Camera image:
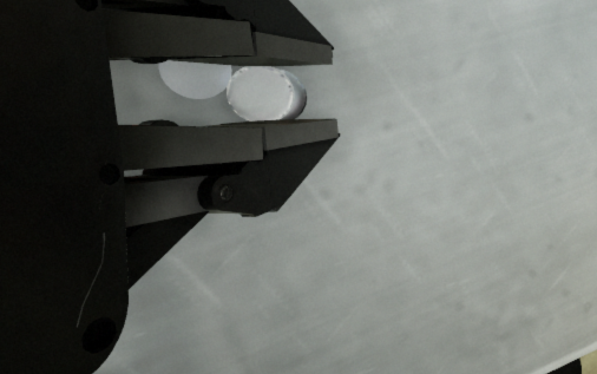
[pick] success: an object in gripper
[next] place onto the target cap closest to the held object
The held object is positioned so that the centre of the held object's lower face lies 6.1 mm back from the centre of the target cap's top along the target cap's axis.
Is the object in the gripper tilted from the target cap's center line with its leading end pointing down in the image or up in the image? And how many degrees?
Unclear from this view: somewhere between 6.0° up and 28.0° down. I'd look again from closer, or from another side.
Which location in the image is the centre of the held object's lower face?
(261, 93)
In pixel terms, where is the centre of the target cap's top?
(275, 96)
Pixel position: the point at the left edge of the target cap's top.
(243, 97)
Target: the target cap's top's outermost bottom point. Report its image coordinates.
(278, 124)
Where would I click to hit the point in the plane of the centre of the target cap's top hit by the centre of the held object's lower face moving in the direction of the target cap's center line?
(264, 93)
